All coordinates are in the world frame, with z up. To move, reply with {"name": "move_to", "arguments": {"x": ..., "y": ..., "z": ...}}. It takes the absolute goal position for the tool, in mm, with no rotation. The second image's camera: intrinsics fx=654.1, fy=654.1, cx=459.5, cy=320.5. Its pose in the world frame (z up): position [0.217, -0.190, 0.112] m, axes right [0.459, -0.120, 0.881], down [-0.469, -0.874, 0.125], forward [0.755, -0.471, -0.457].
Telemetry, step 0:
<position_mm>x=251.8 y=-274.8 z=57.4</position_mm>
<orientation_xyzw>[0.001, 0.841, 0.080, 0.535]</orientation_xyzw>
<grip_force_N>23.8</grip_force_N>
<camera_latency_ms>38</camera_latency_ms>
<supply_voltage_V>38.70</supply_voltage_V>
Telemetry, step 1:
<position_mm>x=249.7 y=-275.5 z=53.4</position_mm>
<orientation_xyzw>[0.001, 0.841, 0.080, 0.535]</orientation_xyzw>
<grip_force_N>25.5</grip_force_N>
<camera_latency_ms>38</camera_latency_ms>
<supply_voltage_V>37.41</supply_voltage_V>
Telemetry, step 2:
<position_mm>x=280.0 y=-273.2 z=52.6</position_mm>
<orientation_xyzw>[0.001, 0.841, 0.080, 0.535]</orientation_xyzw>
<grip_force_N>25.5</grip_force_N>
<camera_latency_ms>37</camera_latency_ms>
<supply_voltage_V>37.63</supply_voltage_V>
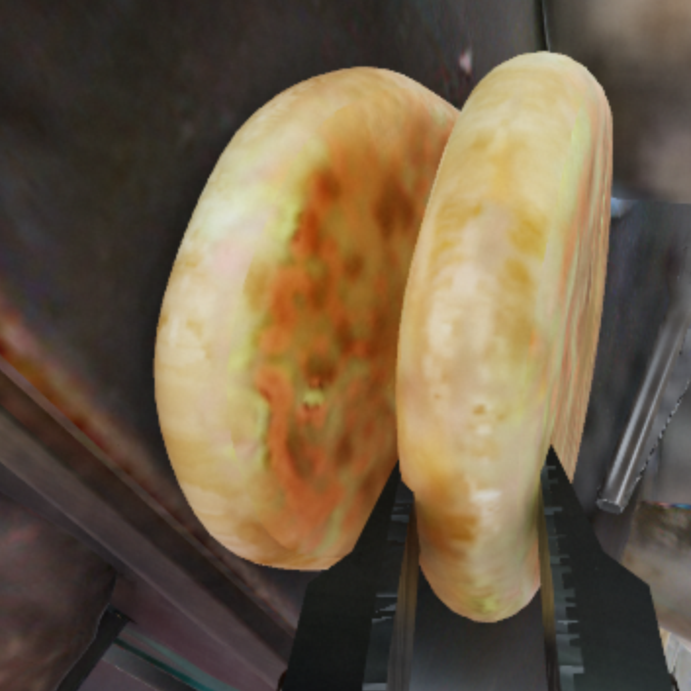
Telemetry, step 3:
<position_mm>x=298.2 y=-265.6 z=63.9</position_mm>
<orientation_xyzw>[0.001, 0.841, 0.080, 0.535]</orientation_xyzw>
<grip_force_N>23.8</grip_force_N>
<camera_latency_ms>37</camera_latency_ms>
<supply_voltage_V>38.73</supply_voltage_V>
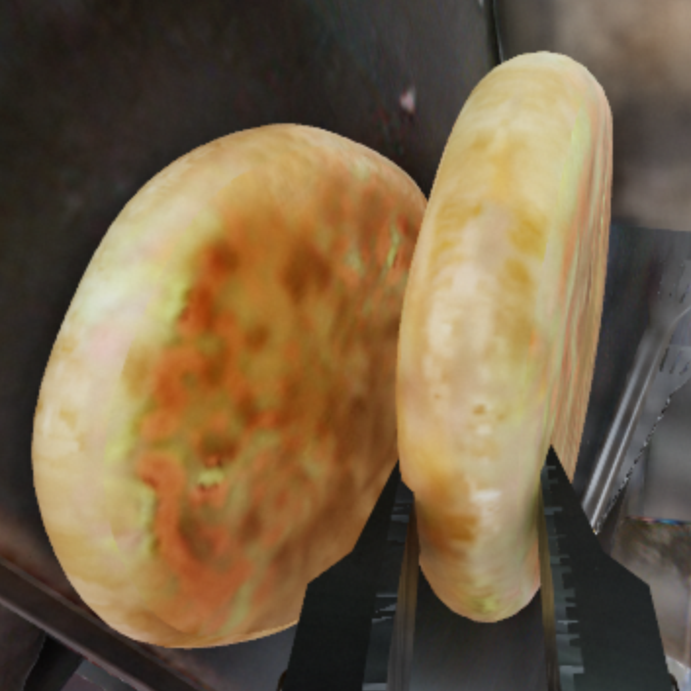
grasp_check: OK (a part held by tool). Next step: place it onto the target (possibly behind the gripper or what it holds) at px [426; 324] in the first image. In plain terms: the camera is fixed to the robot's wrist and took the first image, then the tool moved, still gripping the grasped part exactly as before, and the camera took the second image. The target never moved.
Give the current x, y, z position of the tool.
x=298.2 y=-265.6 z=63.9
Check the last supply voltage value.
38.73 V
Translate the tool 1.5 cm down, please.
{"name": "move_to", "arguments": {"x": 298.2, "y": -265.6, "z": 48.9}}
